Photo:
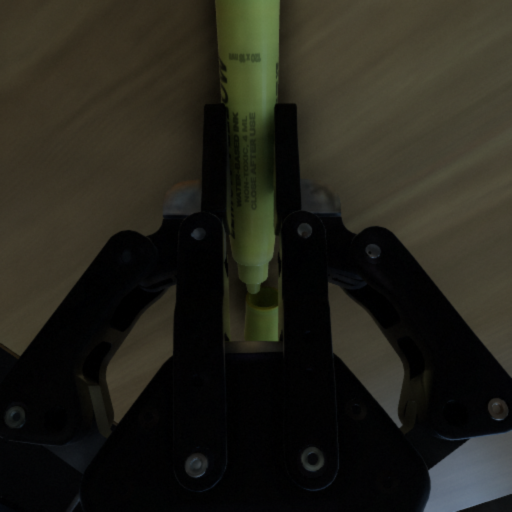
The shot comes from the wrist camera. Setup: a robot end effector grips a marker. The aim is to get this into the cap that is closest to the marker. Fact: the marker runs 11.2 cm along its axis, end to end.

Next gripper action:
Shift the marker 0.0045 m to the right. Then guide it straight in.

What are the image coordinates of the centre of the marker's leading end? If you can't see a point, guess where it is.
(253, 293)

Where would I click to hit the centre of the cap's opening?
(264, 297)

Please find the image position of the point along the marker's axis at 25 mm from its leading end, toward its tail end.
(252, 242)

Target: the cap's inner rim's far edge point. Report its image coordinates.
(264, 287)

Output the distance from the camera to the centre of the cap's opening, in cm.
18.3 cm

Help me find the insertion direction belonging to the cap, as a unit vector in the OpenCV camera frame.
[0.02, 0.83, 0.56]

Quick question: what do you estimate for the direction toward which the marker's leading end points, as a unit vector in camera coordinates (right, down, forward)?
[0.01, 0.84, 0.55]

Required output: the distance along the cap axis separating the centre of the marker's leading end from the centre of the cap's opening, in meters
0.0021

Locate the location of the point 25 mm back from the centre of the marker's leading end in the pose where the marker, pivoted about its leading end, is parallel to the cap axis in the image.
(251, 242)

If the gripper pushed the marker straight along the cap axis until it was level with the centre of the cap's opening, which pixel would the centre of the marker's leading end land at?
(253, 297)

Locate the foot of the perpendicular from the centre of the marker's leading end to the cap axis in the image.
(264, 293)
